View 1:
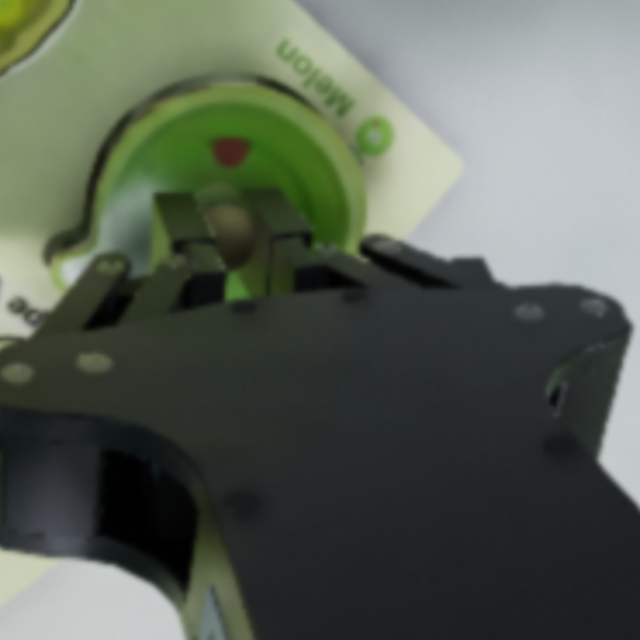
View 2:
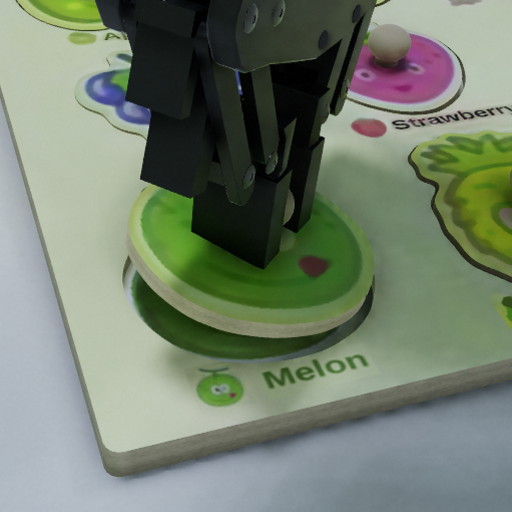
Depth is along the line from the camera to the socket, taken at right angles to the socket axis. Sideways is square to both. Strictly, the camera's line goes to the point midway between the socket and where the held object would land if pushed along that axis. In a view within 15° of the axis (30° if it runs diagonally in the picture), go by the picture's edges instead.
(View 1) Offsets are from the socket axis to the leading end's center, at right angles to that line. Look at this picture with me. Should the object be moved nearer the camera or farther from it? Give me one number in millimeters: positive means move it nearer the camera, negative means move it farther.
+0.6 mm
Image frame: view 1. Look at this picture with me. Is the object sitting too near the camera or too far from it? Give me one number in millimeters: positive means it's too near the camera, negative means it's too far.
-0.6 mm
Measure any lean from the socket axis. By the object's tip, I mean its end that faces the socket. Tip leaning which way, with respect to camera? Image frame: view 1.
Away from the camera.
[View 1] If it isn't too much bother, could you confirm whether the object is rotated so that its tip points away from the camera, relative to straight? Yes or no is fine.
Yes
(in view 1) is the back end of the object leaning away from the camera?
no
